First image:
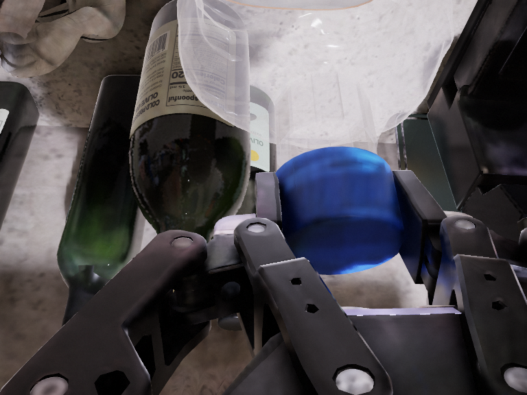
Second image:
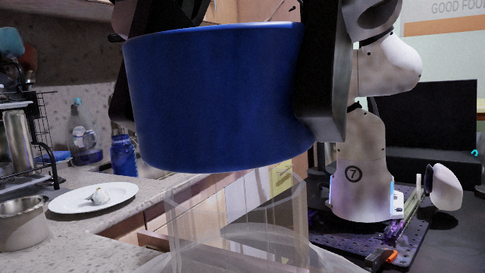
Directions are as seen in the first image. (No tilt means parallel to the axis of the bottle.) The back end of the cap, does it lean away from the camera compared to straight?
Yes

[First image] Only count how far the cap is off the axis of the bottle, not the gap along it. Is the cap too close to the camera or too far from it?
Too far

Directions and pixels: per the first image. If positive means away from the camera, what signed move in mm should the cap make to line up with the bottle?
-2.5 mm

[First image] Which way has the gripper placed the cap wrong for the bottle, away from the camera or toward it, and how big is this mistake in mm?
Away from the camera, 2.5 mm.
